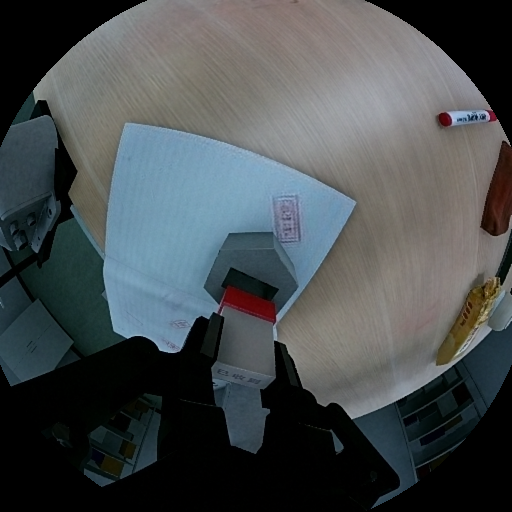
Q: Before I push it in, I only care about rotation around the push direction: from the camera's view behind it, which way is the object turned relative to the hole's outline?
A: Counterclockwise
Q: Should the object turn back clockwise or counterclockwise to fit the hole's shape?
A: clockwise
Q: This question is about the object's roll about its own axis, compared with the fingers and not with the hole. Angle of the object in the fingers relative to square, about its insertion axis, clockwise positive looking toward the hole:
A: -7°
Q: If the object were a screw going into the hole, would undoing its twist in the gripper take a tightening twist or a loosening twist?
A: It would take a tightening twist of 7 degrees.
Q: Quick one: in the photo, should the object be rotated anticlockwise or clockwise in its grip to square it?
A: It should be rotated clockwise in its grip.
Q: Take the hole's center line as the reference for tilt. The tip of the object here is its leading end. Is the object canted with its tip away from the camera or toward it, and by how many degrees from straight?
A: Tip away from the camera, 5°
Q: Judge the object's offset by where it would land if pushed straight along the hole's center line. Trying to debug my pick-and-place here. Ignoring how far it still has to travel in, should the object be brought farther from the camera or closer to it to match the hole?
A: Closer
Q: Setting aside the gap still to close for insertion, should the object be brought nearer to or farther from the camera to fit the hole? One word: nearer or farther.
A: nearer
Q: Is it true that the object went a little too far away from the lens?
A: Yes
